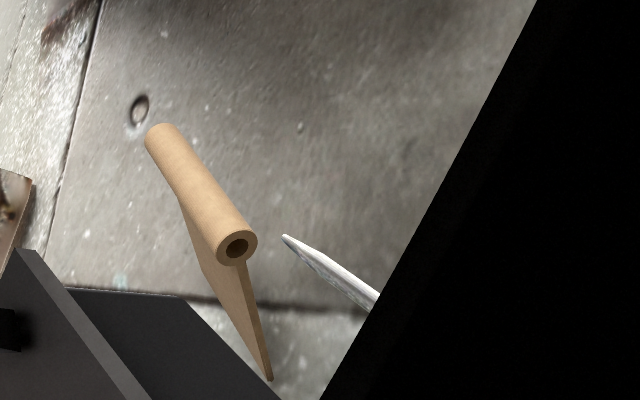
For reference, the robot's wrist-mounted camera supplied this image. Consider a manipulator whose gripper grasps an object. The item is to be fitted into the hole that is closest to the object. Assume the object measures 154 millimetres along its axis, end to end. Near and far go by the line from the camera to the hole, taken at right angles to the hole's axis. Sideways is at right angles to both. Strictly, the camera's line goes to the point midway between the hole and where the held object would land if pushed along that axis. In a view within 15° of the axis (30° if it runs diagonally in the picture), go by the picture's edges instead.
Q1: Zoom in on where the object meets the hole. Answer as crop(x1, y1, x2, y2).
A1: crop(200, 180, 380, 360)
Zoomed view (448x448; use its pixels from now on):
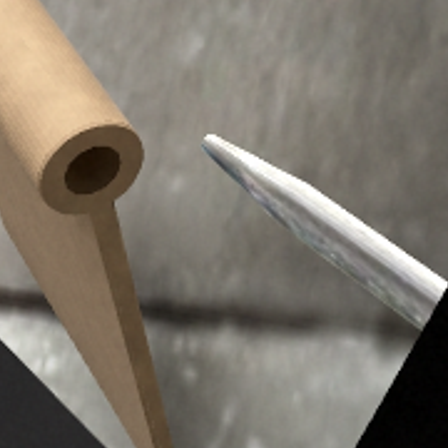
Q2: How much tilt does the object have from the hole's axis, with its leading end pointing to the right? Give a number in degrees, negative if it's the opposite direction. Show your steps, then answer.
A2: Leading end at (208, 142)
30 mm back along its center line: (412, 290)
If it were straight, that would be at (354, 330)
The difference has a component of 71.8 px to the right
At about 10.53 px/mm, that's 71.8 / 10.53 = 6.8 mm
Its rear end leans asin(6.8 / 30) = 13° that way, so its leading end points to the left
=> -13
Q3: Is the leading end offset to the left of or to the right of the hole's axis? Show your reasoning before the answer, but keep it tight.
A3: Leading end at (208, 142), hole at (92, 170)
Gap along the axis ≈ 1.5 mm
Pushed straight in, it lands at (201, 134)
Its miss has a component of 109.3 px to the right
Scale that way ≈ 9.52 px/mm
Offset = 109.3 / 9.52 = 11.5 mm
=> Right
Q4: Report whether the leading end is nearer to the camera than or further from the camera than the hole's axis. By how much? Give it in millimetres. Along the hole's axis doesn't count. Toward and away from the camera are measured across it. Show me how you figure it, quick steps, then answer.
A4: Leading end at (208, 142), hole at (92, 170)
Gap along the axis ≈ 1.5 mm
Pushed straight in, it lands at (201, 134)
Its miss has a component of 34.7 px further from the camera
Scale that way ≈ 6.4 px/mm
Offset = 34.7 / 6.4 = 5.4 mm
=> 5.4 mm further
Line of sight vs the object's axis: 54 degrees
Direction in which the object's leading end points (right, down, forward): [-0.69, -0.44, 0.58]
